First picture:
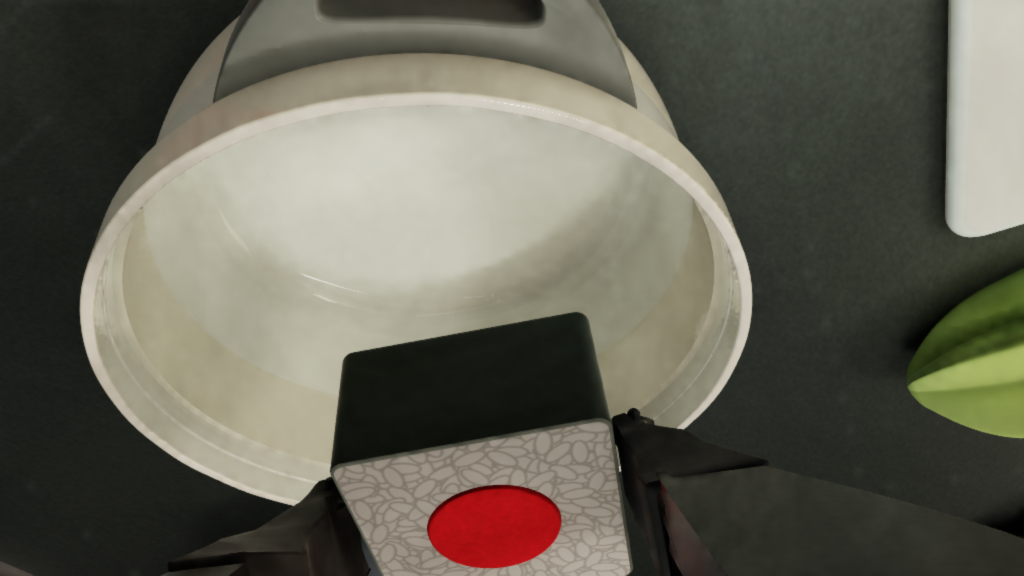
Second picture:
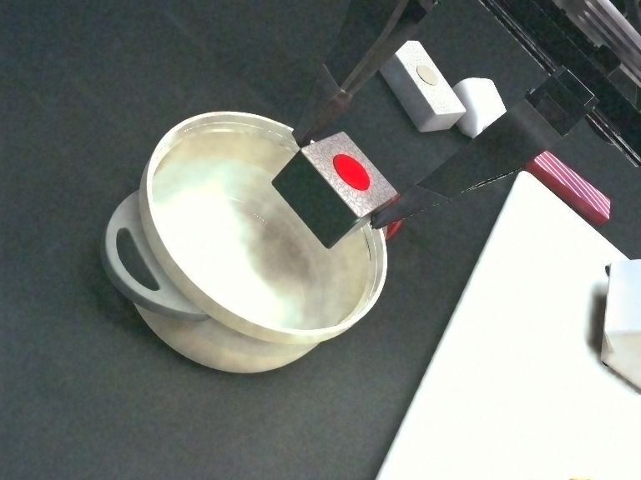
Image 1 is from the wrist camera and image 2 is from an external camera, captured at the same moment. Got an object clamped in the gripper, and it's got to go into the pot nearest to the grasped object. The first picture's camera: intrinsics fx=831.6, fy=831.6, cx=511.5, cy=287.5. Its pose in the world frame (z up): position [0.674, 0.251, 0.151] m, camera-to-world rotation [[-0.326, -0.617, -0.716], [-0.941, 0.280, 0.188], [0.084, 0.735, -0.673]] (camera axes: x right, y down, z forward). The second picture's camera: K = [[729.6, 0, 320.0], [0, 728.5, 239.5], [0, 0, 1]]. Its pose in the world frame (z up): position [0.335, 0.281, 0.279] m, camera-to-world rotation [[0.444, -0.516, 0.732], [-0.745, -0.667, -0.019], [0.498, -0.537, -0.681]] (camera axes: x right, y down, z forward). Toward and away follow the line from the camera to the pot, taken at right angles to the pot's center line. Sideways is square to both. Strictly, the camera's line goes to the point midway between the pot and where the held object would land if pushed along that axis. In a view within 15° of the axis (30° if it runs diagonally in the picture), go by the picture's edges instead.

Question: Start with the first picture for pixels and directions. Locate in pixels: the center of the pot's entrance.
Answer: (430, 365)
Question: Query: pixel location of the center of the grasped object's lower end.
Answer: (486, 410)
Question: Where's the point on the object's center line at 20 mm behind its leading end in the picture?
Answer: (494, 515)
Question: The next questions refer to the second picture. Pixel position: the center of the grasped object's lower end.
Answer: (319, 204)
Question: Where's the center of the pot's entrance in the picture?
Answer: (276, 214)
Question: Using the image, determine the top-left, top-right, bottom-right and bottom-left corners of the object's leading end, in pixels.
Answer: (268, 183), (313, 162), (366, 224), (326, 251)
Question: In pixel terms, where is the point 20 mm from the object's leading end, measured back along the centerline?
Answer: (348, 175)
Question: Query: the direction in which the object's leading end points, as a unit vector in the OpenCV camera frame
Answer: [-0.59, 0.57, 0.57]
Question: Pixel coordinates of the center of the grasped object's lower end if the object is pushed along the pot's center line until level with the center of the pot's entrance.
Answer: (301, 225)
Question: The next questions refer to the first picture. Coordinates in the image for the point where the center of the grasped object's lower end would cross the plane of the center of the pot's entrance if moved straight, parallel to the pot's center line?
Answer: (480, 332)
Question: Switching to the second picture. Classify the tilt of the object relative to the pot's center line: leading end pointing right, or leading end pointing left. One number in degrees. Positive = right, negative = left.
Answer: -2.9
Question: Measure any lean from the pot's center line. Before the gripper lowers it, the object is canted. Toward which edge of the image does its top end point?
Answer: Right
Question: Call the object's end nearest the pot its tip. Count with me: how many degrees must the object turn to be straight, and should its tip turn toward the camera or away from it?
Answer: 7.7 degrees, away from the camera.
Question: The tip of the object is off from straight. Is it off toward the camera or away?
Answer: toward
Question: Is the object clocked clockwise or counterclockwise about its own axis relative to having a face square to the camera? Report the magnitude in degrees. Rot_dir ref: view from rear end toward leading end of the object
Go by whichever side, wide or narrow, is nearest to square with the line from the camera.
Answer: clockwise, 9.0°
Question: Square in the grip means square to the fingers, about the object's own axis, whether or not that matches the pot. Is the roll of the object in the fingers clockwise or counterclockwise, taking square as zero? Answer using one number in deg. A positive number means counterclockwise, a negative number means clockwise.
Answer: -1.0
